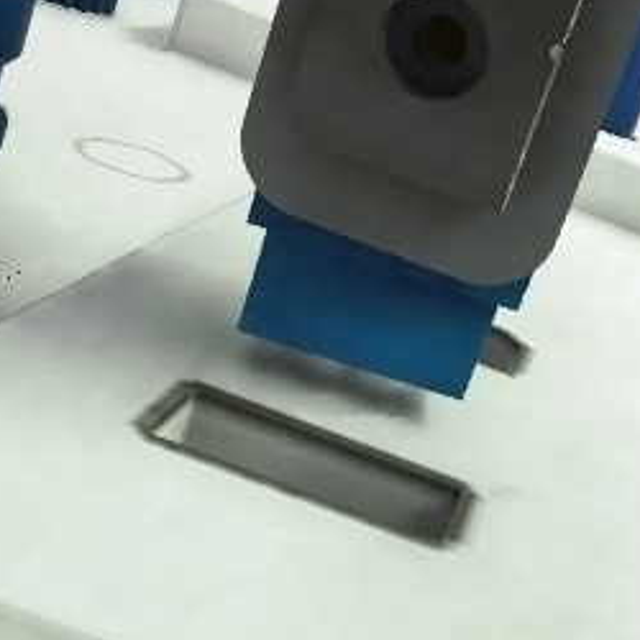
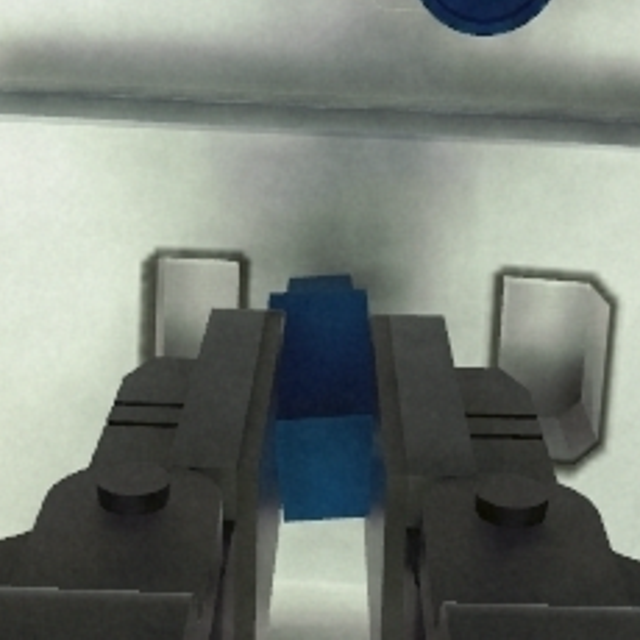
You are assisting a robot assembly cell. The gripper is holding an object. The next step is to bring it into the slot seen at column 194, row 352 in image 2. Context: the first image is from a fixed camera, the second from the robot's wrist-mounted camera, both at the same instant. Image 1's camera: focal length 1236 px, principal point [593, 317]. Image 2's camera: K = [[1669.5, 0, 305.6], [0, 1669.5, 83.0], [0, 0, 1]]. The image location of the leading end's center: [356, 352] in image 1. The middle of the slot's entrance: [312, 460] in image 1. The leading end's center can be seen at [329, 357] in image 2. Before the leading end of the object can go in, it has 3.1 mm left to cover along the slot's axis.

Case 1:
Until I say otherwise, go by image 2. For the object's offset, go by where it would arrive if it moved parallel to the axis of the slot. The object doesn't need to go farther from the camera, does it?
Yes, it does.
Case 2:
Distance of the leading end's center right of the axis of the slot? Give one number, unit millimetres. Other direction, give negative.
13.8
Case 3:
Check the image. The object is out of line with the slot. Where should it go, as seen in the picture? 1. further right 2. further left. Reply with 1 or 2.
2
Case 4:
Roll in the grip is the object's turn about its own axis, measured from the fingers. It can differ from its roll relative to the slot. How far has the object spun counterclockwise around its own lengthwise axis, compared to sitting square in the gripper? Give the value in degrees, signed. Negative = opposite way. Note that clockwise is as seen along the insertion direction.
8
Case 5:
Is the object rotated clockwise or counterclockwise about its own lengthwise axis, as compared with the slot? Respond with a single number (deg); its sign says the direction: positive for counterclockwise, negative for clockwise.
9
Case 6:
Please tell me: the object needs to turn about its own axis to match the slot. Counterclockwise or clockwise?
clockwise
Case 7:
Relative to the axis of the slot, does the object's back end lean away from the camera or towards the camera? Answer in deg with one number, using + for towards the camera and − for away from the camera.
0
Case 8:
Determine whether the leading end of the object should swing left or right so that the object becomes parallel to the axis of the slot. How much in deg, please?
0°
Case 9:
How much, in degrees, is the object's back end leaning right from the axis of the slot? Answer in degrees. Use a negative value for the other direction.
0
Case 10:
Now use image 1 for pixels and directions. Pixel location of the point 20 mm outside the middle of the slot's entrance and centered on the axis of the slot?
[406, 189]
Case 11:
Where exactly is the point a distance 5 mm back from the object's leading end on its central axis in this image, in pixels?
[376, 295]
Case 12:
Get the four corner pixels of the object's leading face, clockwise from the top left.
[250, 303], [465, 372], [464, 402], [236, 330]
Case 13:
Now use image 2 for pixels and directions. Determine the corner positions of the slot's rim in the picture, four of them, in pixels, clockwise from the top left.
[155, 257], [239, 261], [232, 445], [151, 441]
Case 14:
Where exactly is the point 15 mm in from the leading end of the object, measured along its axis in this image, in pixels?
[329, 417]
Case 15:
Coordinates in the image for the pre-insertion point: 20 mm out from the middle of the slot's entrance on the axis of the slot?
[178, 431]
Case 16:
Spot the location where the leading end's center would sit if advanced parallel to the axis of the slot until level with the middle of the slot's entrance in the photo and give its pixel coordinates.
[329, 346]
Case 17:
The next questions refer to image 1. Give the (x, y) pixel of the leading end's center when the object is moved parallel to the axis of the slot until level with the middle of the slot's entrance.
[344, 387]
